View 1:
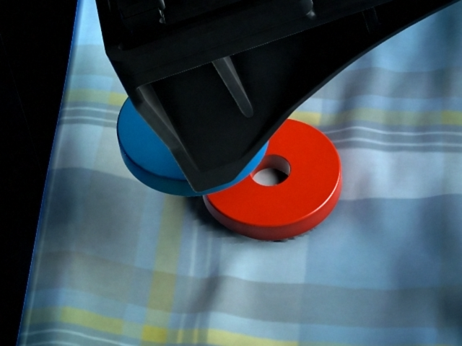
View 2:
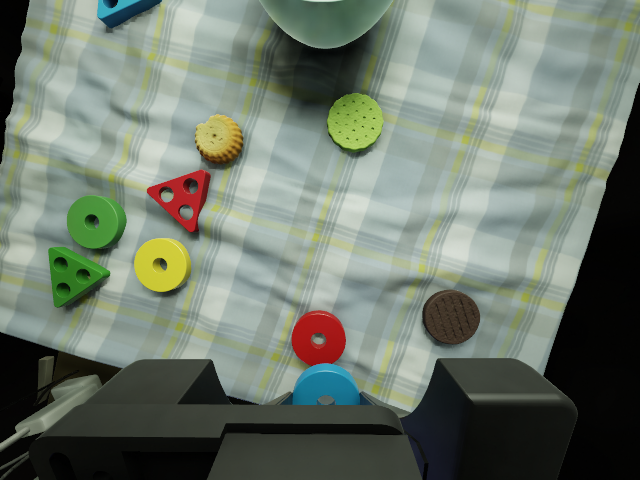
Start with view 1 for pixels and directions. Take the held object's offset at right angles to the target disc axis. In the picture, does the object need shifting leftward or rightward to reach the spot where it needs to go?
It needs shifting rightward.
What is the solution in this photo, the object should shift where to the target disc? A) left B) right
B
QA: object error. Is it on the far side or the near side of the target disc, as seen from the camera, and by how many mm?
Near side, 8 mm
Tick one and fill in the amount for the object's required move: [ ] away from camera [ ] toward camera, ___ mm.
Away from camera, 8 mm
